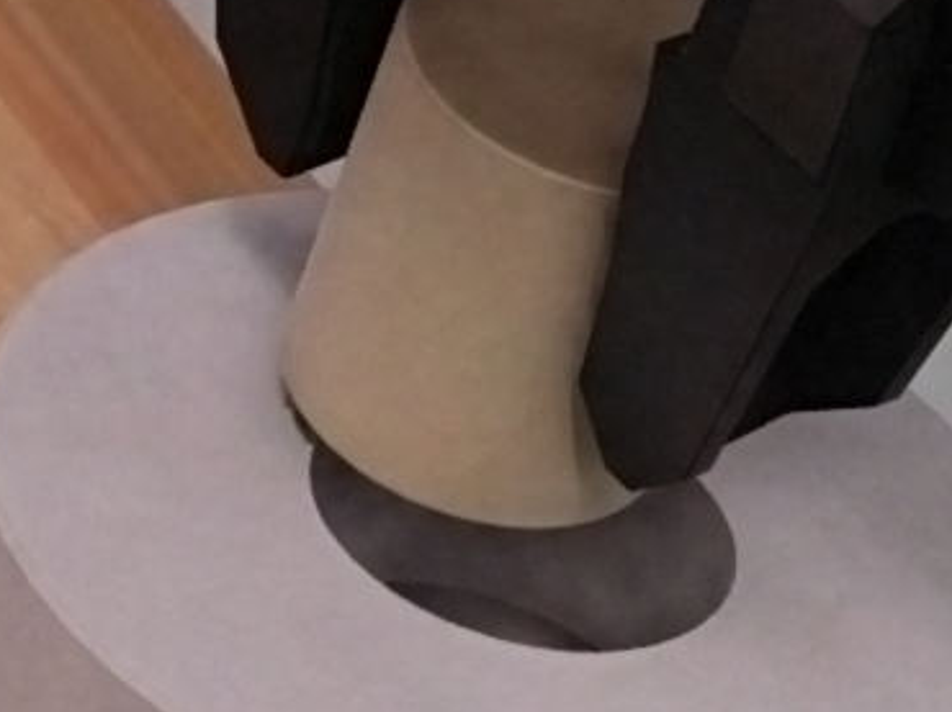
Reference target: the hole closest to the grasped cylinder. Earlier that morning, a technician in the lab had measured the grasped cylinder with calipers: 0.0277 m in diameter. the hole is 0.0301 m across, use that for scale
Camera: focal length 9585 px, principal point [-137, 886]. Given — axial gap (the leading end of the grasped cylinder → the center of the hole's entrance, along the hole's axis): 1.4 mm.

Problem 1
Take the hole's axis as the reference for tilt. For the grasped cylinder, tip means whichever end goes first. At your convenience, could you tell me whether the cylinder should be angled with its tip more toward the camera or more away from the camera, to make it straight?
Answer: Toward
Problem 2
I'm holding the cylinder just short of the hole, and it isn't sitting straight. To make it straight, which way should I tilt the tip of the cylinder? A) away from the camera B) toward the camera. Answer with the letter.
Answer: B
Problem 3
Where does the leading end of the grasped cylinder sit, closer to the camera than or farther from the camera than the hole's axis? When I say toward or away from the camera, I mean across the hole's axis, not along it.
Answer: Farther
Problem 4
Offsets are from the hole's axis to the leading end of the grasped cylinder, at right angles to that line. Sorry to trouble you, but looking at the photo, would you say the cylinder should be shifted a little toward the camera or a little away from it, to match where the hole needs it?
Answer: toward
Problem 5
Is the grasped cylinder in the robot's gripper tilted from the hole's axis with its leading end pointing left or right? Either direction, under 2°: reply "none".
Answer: Left
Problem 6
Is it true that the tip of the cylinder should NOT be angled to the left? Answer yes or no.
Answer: yes
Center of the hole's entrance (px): [523, 514]
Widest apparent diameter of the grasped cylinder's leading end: 400 px
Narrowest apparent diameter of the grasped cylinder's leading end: 235 px
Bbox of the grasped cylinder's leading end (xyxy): [278, 270, 662, 532]
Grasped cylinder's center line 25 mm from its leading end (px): [578, 119]
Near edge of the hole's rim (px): [486, 635]
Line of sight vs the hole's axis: 55.7°
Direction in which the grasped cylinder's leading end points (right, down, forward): [-0.25, 0.72, 0.64]
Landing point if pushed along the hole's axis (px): [465, 415]
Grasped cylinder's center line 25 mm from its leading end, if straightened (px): [562, 104]
